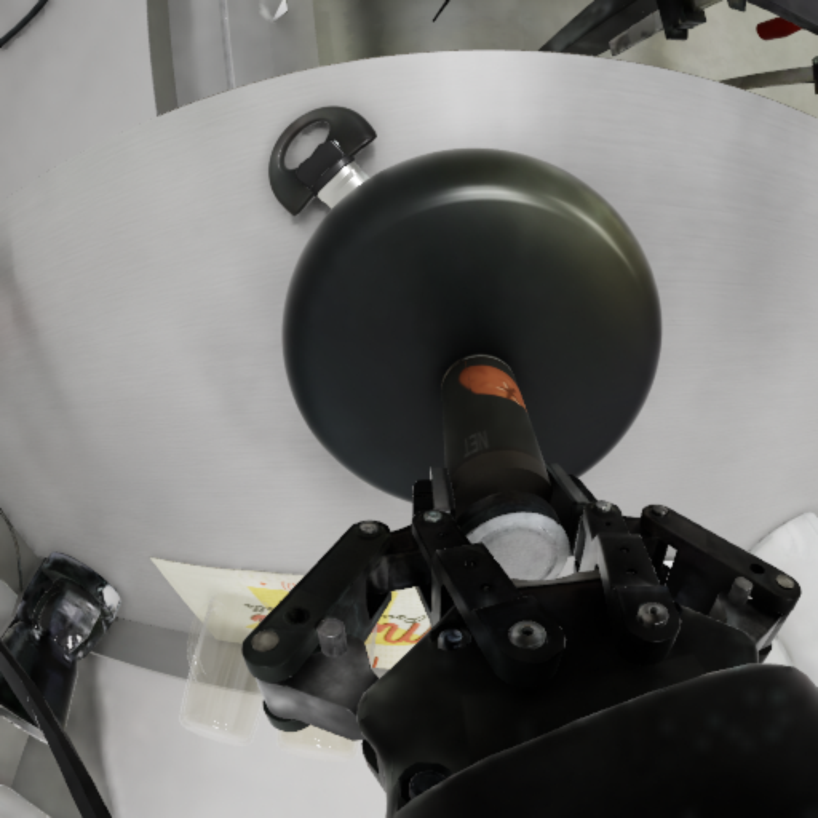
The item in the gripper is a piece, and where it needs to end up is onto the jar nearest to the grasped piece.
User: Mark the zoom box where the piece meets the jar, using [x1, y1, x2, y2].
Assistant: [390, 390, 620, 620]
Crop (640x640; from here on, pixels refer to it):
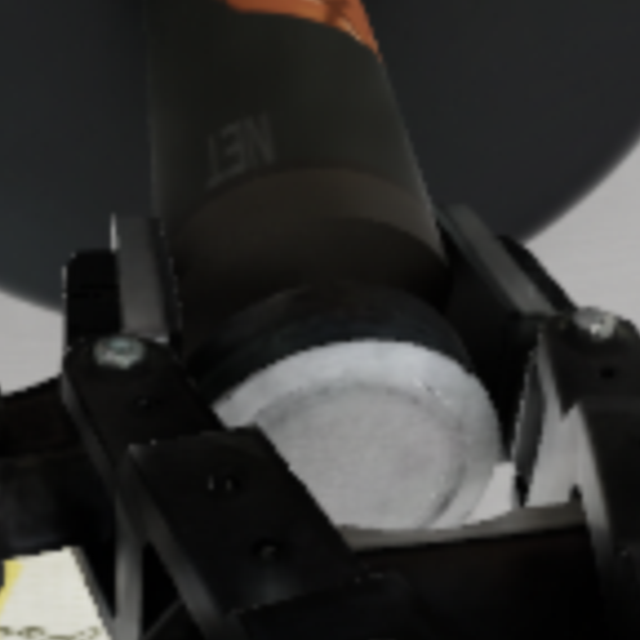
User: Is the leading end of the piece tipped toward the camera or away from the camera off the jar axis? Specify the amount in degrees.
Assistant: away, 10 degrees
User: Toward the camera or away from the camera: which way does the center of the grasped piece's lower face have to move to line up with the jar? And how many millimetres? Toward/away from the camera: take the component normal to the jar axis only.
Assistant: toward, 3 mm
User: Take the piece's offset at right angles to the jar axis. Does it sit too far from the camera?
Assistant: Yes.
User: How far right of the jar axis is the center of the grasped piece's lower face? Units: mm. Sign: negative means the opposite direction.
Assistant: -1
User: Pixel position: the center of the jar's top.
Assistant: [310, 330]
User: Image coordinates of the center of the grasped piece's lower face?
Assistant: [319, 413]
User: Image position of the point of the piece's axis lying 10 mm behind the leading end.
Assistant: [335, 464]
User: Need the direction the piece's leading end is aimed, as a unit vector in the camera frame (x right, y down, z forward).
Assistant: [-0.01, -0.37, 0.93]
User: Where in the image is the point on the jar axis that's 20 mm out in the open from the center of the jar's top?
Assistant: [331, 448]
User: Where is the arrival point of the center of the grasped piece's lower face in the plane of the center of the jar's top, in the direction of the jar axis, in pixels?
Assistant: [308, 348]
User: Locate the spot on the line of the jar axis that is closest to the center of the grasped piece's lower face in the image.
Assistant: [322, 396]
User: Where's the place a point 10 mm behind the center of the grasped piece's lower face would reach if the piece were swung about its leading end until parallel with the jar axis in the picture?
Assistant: [329, 475]
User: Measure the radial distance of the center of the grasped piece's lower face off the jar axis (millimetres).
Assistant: 3 mm
